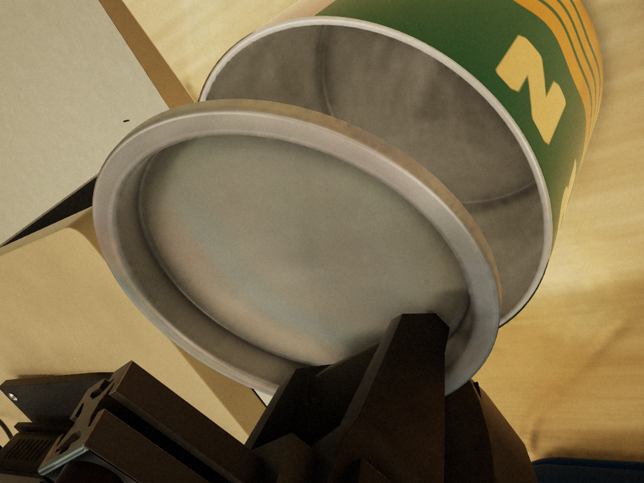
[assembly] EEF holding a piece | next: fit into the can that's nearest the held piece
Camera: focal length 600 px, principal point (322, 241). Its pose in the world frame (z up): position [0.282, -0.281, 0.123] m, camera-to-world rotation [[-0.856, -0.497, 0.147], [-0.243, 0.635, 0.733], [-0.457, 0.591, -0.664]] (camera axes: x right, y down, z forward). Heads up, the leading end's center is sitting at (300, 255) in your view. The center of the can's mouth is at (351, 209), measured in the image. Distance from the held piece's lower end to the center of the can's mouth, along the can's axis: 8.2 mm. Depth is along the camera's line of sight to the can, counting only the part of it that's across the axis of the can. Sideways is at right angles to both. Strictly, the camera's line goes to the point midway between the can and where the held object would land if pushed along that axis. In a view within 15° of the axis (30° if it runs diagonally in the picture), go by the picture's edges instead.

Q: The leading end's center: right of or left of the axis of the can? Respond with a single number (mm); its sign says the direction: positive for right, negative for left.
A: -2.1
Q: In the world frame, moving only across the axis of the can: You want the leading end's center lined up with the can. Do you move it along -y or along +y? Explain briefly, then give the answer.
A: Move right ≈ 2.1 mm, along [-0.98, 0.20, 0.00]
Move farther from the camera ≈ -8.1 mm, along [0.20, 0.98, 0.00]
y: 2.1 × 0.2 + -8.1 × 0.98 = -7.5 mm
Answer: -y
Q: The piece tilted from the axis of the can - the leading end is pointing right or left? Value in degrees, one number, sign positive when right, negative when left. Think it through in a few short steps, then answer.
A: Leading end at (300, 255)
10 mm back along its center line: (280, 298)
If it were straight, that would be at (270, 293)
The difference has a component of 11.0 px right
At about 6.32 px/mm, that's 11.0 / 6.32 = 1.7 mm
Its back end leans asin(1.7 / 10) = 10° that way, so its leading end points left
Answer: -10
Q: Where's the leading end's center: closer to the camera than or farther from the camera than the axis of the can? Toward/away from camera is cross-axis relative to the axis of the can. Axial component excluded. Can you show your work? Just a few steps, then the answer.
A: Leading end at (300, 255), can at (351, 209)
Gap along the axis ≈ 8.2 mm
Pushed straight in, it lands at (322, 227)
Its miss has a component of 32.4 px farther from the camera
Scale that way ≈ 4.03 px/mm
Offset = 32.4 / 4.03 = 8.0 mm
Answer: farther
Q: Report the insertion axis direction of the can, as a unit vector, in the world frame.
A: [0.00, 0.00, -1.00]
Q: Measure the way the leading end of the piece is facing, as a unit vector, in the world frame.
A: [0.18, 0.00, -0.98]
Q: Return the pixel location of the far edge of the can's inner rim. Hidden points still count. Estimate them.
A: (284, 293)
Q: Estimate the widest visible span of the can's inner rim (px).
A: 376 px
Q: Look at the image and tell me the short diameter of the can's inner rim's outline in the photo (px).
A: 275 px
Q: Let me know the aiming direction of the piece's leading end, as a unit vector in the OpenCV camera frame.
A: [0.30, -0.67, 0.68]
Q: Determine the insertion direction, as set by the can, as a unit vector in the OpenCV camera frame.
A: [0.46, -0.59, 0.66]
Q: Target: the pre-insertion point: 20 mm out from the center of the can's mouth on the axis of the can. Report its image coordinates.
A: (293, 285)
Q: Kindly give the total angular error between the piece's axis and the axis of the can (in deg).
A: 10°
